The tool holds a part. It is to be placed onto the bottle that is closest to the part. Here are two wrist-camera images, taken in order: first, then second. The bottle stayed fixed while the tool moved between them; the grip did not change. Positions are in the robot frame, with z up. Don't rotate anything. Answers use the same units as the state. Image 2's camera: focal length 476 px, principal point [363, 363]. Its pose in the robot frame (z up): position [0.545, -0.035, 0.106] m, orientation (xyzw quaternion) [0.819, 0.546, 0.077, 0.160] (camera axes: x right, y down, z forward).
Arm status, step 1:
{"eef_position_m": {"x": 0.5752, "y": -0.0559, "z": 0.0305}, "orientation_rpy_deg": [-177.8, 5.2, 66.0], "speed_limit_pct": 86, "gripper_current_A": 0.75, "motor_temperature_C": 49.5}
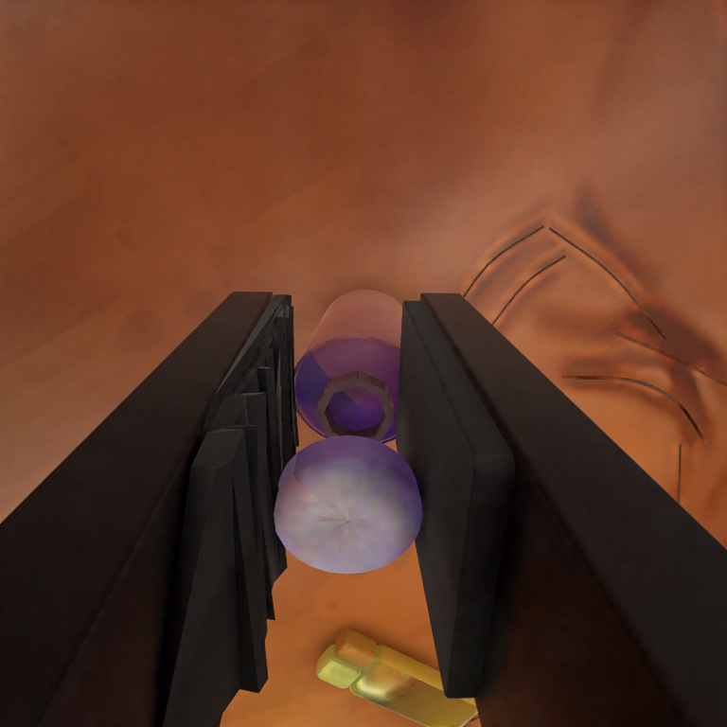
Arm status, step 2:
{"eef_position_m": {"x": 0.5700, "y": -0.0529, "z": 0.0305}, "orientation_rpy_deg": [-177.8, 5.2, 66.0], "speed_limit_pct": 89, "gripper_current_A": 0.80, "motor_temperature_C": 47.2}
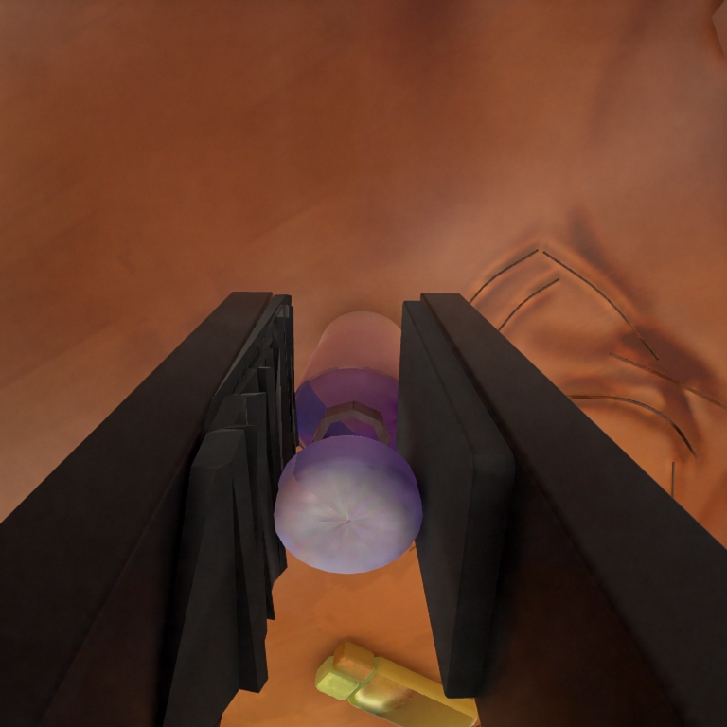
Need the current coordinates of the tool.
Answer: {"x": 0.5700, "y": -0.0529, "z": 0.0305}
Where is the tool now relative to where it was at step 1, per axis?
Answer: {"x": -0.0052, "y": 0.0030, "z": 0.0000}
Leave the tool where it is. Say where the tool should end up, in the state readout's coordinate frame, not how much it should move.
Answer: {"x": 0.5700, "y": -0.0529, "z": 0.0305}
